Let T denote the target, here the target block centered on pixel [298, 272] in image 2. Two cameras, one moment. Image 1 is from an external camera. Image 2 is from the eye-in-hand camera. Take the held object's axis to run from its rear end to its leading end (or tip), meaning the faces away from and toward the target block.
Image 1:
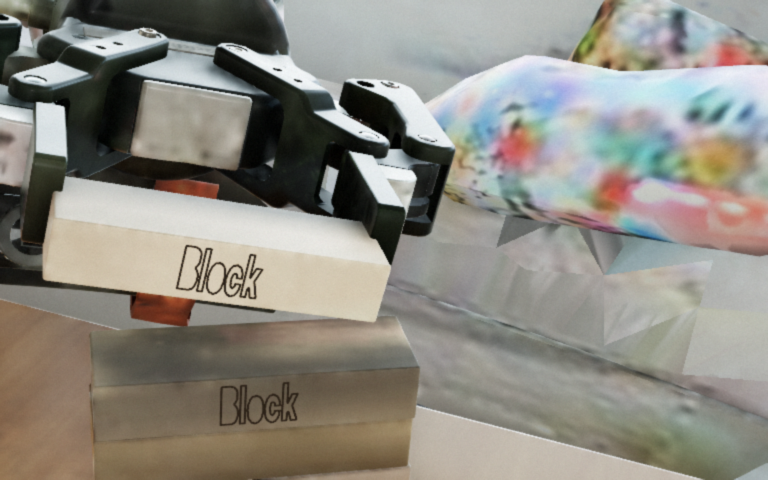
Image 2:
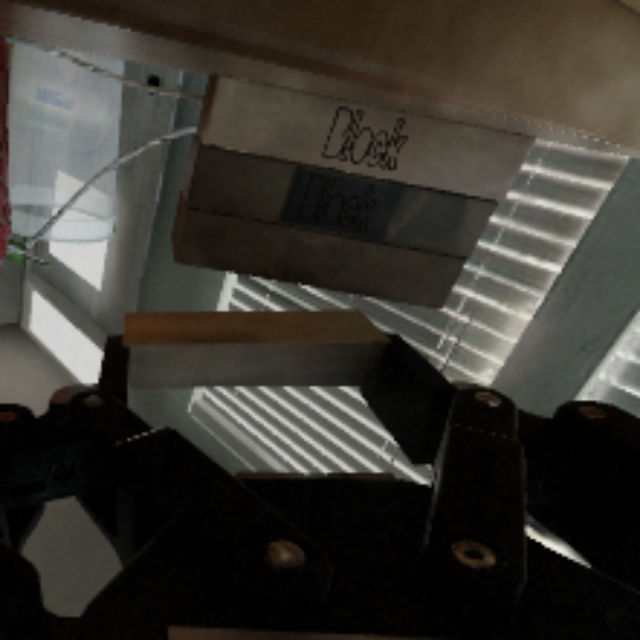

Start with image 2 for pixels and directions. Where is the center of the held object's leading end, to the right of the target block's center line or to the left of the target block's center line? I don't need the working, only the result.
left
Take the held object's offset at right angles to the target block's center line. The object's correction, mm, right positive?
8.9 mm
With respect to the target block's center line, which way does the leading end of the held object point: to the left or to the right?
left
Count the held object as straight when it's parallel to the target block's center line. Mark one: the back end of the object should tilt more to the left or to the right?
left
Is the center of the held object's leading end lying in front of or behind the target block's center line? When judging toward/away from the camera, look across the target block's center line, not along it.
in front
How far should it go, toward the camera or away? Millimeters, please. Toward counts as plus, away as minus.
-6.3 mm
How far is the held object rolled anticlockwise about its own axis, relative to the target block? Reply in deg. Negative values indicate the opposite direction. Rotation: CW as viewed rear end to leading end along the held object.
0
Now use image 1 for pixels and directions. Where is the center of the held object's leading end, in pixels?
[209, 278]
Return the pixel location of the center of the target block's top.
[254, 348]
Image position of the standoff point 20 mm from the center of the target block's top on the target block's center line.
[257, 273]
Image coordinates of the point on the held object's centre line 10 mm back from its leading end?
[218, 239]
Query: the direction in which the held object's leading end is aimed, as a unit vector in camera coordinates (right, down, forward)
[-0.26, 0.89, 0.37]
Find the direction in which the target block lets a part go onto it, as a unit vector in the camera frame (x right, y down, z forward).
[-0.08, 0.89, 0.45]
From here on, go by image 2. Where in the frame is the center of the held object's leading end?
[248, 325]
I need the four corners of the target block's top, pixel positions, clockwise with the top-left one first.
[169, 237], [405, 279], [443, 311], [173, 263]
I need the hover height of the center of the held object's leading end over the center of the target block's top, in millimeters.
17.6 mm
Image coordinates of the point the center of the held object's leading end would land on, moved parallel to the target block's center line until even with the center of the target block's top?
[266, 269]
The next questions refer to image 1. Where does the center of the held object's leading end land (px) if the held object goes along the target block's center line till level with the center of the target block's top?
[208, 344]
